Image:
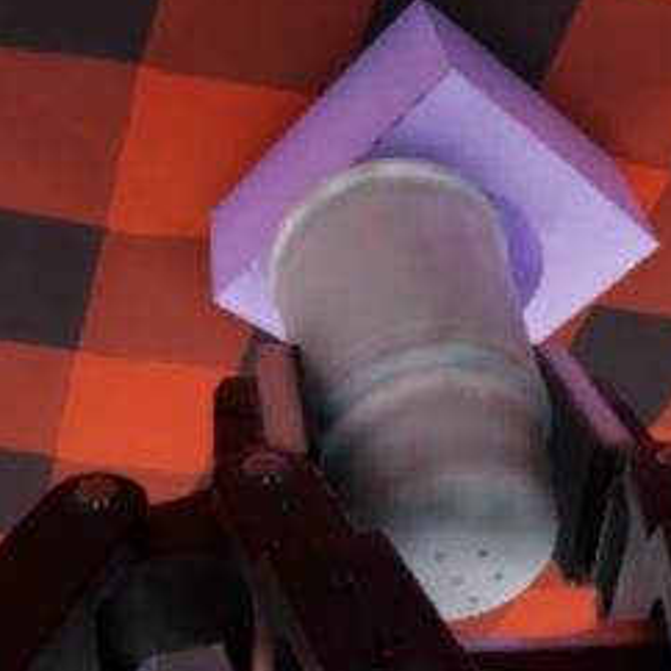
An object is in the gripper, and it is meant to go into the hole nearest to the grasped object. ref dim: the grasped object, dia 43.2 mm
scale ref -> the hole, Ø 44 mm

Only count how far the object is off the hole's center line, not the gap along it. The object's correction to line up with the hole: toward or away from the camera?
Away

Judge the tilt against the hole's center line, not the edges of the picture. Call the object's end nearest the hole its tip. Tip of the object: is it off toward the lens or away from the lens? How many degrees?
Away from the lens, 5°

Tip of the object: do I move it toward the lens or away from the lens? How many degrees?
Toward the lens, 5°

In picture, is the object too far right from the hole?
No
